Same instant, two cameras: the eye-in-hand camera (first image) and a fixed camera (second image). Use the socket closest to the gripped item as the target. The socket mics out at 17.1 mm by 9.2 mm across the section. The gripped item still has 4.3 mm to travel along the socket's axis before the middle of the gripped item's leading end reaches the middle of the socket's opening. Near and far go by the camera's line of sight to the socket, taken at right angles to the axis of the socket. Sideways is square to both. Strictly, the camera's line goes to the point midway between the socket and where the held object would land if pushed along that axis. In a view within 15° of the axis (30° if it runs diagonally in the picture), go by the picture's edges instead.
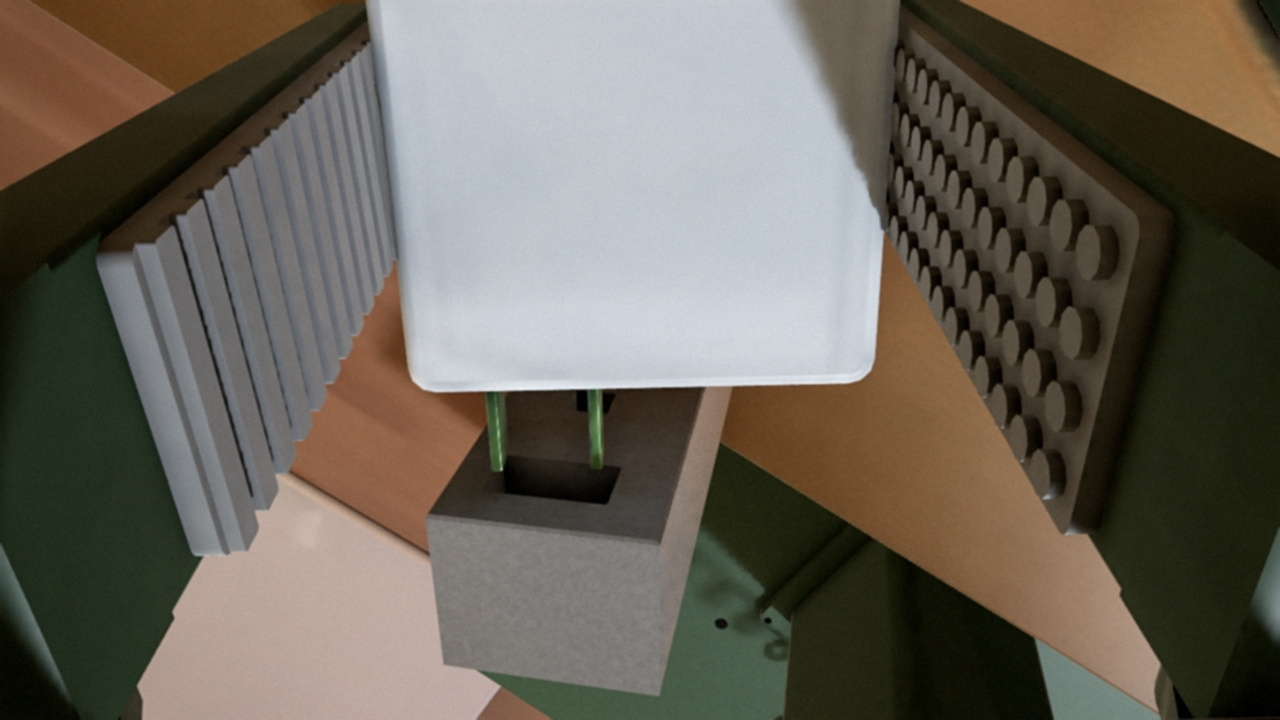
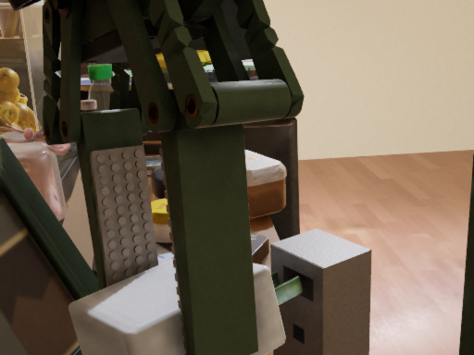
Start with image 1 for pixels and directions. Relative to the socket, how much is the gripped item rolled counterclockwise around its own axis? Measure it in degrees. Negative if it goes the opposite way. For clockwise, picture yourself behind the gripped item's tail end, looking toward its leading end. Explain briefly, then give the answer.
Across its leading end, its midline runs from (494, 460) to (603, 458)
Matched to the socket, that would run from (497, 455) to (601, 463)
So it's rolled about 12° counterclockwise
=> 12

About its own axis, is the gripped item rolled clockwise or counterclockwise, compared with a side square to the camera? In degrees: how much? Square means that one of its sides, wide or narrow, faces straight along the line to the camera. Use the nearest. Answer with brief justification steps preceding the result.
Across its leading end, its midline runs from (494, 460) to (603, 458)
Square to the camera, that would run from (494, 463) to (603, 455)
So it's rolled about 6° clockwise
=> Clockwise, 6°

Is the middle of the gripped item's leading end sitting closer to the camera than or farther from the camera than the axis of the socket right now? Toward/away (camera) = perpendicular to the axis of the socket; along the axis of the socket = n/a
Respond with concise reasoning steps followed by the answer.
Image 1: leading end at (548, 459), socket at (553, 478)
Image 2: leading end at (288, 281), socket at (297, 283)
Let g be the gap along the axis, d the offset away from image 1's camera, and s the offset to the right in image 1
s ≈ -0.4 mm
In image 1 it looks 2.5 mm out along the axis: 0.84 g + 0.55 d = 2.5
In image 2 it looks -1.8 mm across the axis (down is positive): 0.96 d - 0.28 s = -1.8
Solving: g = 4.3 mm, d = -2.0 mm
=> Closer

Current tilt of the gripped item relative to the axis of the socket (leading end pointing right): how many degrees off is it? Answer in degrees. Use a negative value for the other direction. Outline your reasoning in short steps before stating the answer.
Leading end at (548, 459)
50 mm back along its center line: (524, 61)
If it were straight, that would be at (527, 66)
The difference has a component of 3.1 px left
At about 9.13 px/mm, that's 3.1 / 9.13 = 0.3 mm
Its tail end leans asin(0.3 / 50) = 0° that way
=> 0

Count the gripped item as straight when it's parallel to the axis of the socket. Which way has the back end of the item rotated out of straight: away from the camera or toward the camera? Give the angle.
Away from the camera, 5°

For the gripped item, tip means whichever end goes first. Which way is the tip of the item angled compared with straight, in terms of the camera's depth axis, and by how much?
Toward the camera, 5°

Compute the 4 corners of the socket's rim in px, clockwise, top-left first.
(503, 454), (622, 467), (607, 505), (481, 491)

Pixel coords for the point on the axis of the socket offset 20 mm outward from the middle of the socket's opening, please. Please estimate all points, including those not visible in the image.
(546, 344)

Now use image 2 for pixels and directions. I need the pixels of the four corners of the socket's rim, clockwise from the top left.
(283, 265), (313, 279), (313, 302), (283, 286)

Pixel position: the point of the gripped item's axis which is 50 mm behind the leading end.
(177, 339)

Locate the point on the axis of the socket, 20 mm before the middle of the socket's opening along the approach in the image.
(256, 299)

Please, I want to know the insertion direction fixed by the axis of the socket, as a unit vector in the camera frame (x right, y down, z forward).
[0.81, -0.19, 0.55]

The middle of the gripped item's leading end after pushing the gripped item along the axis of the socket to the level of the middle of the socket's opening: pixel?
(297, 278)

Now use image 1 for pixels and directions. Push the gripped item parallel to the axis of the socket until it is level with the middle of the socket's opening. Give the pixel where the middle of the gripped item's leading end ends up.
(550, 487)

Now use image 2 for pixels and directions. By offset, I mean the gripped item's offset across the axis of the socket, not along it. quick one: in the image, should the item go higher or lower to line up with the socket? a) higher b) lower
b

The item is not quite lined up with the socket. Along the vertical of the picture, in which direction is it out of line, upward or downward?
Upward
